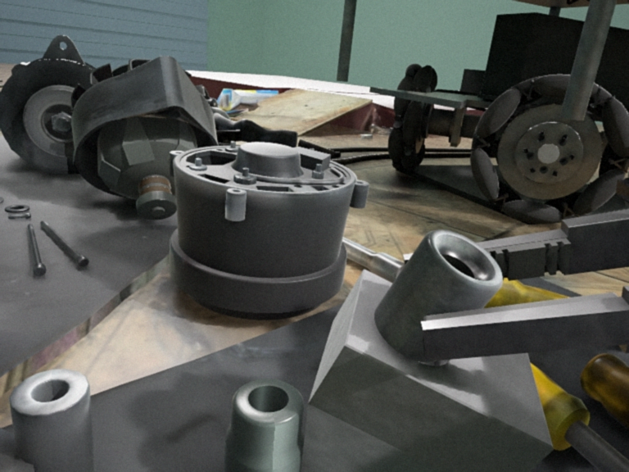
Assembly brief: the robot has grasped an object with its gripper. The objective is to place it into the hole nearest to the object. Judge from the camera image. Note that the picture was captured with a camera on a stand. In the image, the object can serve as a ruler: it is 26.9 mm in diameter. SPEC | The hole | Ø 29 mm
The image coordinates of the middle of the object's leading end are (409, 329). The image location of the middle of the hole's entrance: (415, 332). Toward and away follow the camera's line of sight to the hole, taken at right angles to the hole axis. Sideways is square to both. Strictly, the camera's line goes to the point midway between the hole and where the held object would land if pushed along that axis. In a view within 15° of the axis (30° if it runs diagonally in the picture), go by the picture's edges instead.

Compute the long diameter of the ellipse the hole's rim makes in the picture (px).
87 px
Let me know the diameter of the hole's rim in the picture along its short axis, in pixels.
45 px
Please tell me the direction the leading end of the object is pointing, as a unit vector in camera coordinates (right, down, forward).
[-0.38, 0.75, 0.54]
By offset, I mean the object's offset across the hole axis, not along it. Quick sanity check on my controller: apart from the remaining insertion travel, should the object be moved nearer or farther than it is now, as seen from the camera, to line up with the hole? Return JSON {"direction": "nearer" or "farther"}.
{"direction": "farther"}
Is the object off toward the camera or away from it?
toward
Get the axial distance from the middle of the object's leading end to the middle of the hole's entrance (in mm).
1.4 mm
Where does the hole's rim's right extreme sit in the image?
(451, 358)
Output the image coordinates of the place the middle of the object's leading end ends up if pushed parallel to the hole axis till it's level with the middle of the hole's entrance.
(407, 332)
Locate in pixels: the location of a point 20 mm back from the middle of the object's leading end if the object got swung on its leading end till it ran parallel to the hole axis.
(439, 287)
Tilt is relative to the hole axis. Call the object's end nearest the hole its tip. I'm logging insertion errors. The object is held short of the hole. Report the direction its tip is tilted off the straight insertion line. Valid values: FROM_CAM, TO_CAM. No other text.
FROM_CAM
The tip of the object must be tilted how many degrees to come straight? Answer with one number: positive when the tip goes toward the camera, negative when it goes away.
+3.4°
